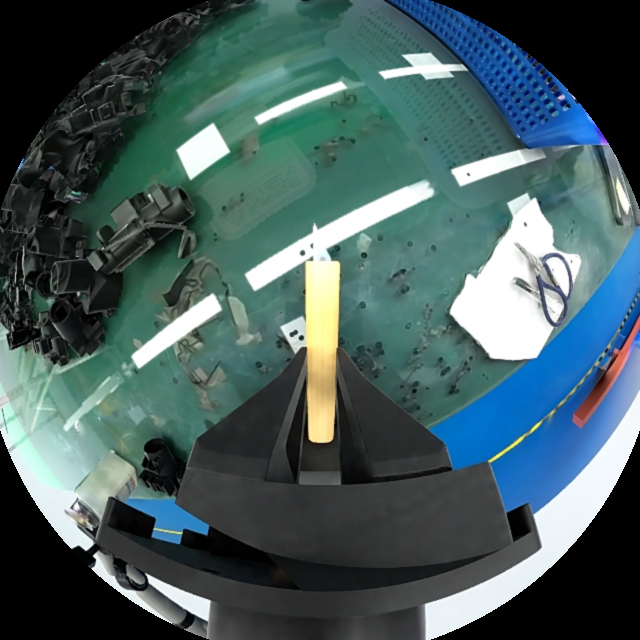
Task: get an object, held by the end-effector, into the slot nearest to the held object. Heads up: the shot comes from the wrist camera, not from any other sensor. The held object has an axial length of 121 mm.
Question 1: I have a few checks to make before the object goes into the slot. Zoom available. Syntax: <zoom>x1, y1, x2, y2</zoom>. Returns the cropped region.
<zoom>260, 370, 370, 480</zoom>
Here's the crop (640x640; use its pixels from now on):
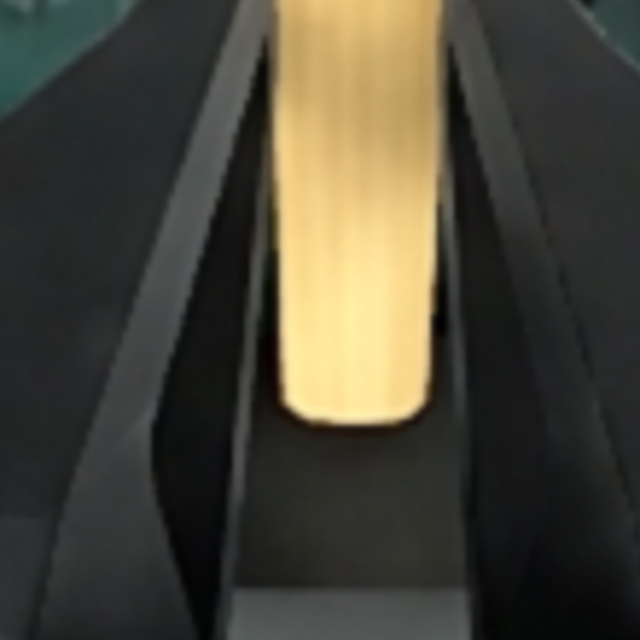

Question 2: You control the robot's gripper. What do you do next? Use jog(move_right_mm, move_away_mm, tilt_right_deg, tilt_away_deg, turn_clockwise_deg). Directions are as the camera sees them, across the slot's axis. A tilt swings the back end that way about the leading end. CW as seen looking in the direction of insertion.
jog(0.1, 2.2, -2, -16, 0)

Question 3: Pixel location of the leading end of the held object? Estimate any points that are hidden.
(354, 407)

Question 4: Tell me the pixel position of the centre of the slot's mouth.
(355, 400)

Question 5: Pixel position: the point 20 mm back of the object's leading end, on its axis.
(356, 264)

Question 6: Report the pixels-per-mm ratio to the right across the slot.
9.3

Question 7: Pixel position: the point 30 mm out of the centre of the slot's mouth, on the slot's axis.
(350, 244)

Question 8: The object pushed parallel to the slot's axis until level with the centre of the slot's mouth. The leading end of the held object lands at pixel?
(355, 418)

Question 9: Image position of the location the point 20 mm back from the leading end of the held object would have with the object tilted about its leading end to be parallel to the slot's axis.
(351, 307)
